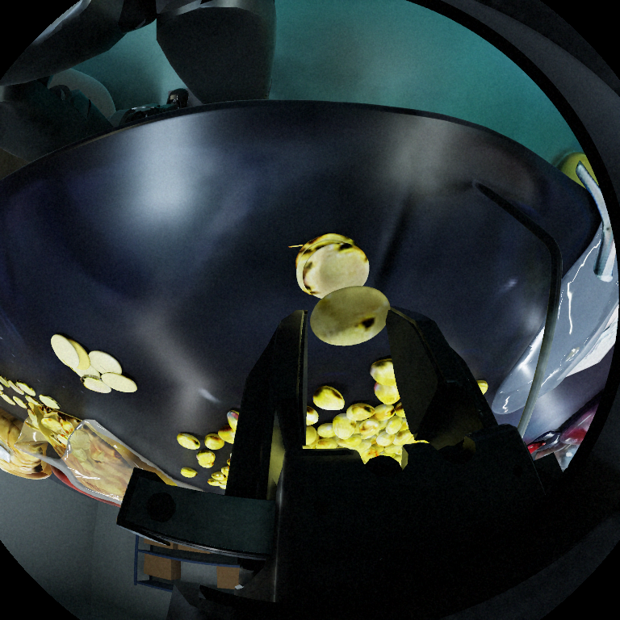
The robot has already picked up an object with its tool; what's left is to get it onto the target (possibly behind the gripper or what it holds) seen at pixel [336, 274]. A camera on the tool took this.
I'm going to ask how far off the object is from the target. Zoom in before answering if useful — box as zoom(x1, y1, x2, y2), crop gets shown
zoom(270, 210, 440, 380)
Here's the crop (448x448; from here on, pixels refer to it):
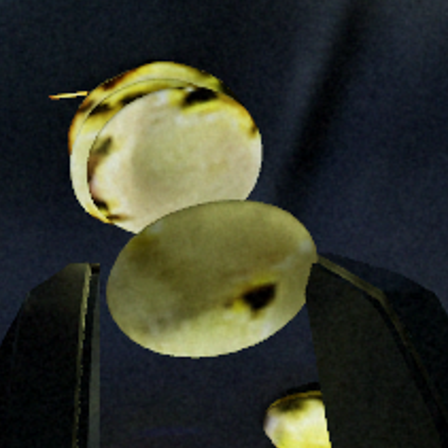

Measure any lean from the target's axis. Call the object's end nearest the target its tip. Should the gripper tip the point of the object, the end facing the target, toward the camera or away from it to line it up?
Away from it

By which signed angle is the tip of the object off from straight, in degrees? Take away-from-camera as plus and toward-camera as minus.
-4°
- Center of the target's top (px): (175, 169)
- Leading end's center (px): (211, 276)
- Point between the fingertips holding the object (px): (209, 269)
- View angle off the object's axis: 47 degrees

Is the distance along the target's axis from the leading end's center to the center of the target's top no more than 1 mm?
No
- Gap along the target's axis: 30.1 mm
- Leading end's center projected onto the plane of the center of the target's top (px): (176, 170)
